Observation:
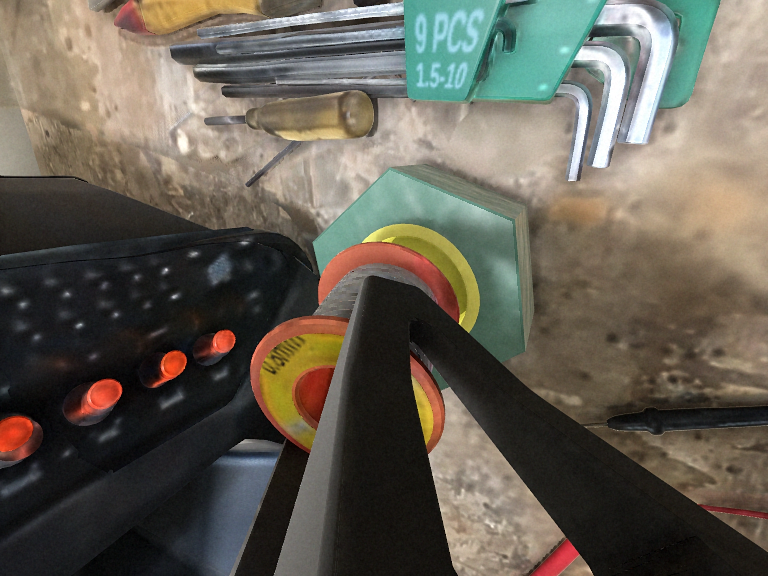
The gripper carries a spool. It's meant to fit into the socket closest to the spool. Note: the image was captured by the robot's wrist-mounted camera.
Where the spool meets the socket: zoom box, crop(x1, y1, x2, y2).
crop(240, 130, 530, 420)
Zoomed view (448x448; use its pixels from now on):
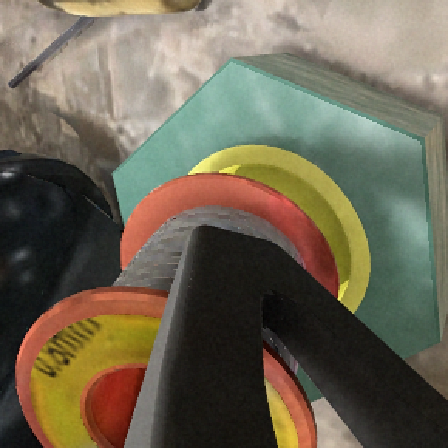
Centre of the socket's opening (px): (261, 251)
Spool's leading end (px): (227, 272)
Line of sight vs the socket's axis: 29°
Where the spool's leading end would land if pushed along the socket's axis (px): (279, 227)
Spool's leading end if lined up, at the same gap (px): (207, 299)
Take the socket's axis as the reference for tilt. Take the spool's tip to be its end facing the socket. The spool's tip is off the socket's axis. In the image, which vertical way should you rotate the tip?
Down
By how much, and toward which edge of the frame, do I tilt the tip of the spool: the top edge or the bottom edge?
10° toward the bottom edge
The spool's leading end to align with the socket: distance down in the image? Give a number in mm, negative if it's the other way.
7.3
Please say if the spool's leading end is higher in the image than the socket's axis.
Yes
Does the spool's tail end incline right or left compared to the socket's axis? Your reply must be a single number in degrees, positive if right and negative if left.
10
